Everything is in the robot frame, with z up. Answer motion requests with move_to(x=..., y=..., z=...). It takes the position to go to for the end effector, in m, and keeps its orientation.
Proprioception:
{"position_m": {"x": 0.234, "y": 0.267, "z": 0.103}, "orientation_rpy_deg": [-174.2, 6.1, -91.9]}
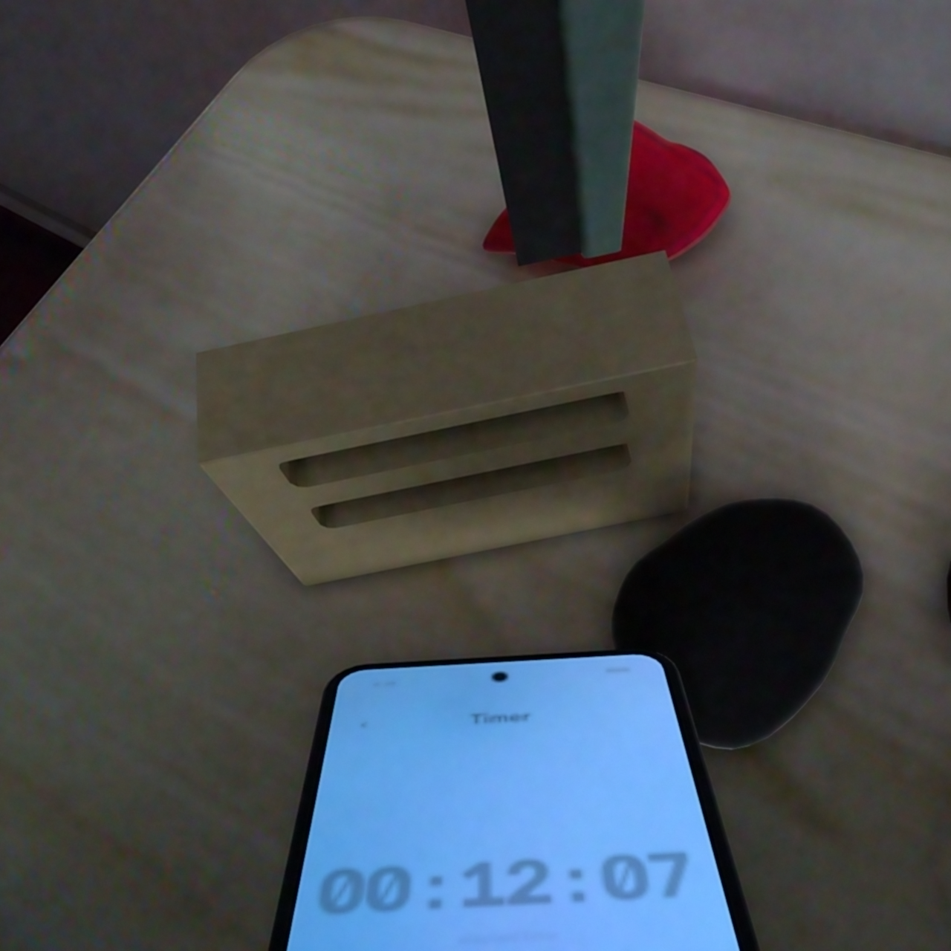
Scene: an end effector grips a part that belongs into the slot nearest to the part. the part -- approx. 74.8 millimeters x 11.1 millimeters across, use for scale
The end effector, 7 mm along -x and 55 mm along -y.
move_to(x=0.227, y=0.212, z=0.103)
